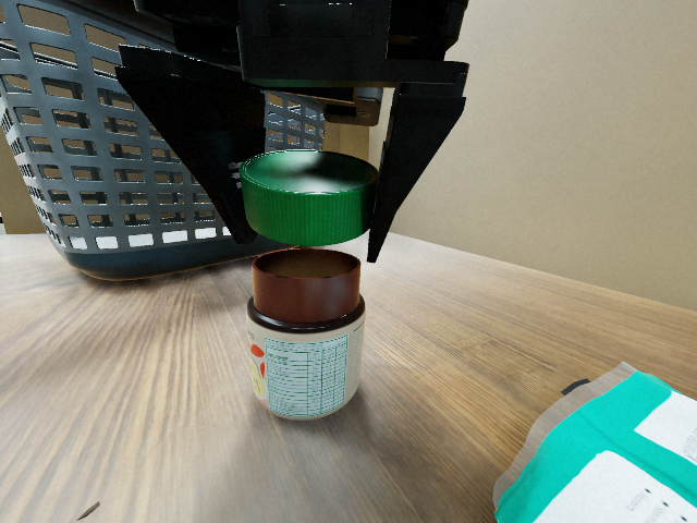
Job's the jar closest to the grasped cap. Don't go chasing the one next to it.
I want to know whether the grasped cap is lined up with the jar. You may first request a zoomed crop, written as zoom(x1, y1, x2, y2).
zoom(210, 140, 440, 370)
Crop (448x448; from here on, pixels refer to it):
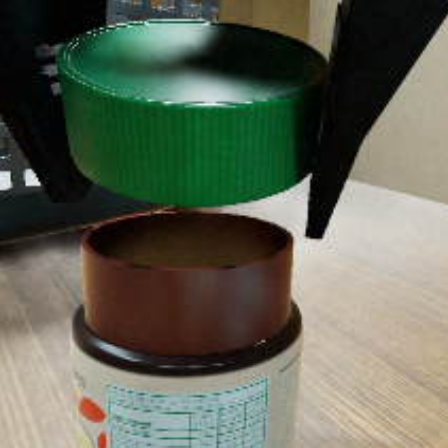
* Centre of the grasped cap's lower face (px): [198, 140]
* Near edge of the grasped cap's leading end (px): [200, 207]
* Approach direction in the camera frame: [-0.05, 0.96, 0.28]
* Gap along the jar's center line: 26.3 mm
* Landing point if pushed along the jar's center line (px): [198, 230]
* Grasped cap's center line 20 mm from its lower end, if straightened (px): [199, 65]
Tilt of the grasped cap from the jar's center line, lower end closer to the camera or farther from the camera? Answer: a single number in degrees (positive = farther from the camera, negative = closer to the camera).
20.8
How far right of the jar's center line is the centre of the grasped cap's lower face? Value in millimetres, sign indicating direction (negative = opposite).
2.1
